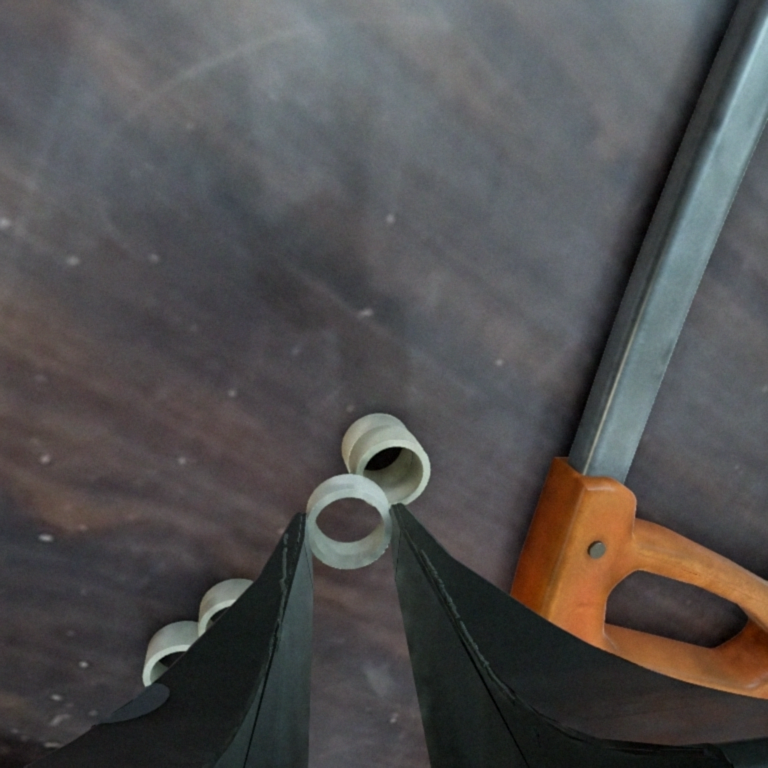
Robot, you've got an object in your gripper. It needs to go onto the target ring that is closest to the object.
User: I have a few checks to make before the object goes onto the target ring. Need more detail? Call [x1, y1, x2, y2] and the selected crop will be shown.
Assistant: [120, 340, 440, 660]
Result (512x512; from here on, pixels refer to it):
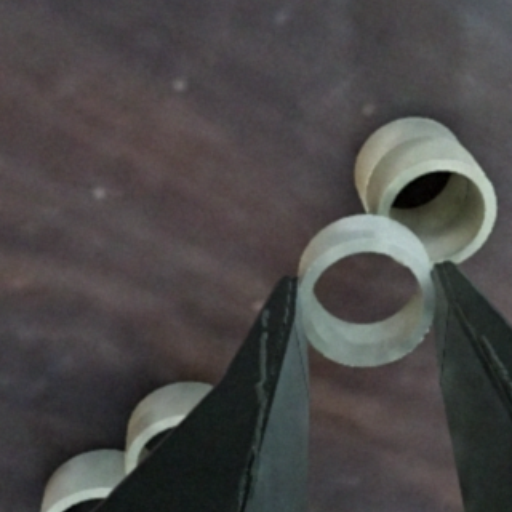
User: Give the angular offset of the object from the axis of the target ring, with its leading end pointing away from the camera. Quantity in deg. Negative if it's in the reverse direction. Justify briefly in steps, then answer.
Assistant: Leading end at (364, 275)
10 mm back along its center line: (367, 306)
If it were straight, that would be at (376, 311)
The difference has a component of 7.9 px nearer to the camera
At about 5.59 px/mm, that's 7.9 / 5.59 = 1.4 mm
Its back end leans asin(1.4 / 10) = 8° that way, so its leading end points further from the camera
Answer: +8
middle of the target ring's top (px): (437, 216)
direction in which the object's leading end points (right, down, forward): [-0.10, -0.23, 0.97]
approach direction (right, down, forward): [-0.24, -0.32, 0.92]
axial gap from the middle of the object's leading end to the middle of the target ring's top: 7.3 mm
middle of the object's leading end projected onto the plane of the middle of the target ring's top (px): (356, 252)
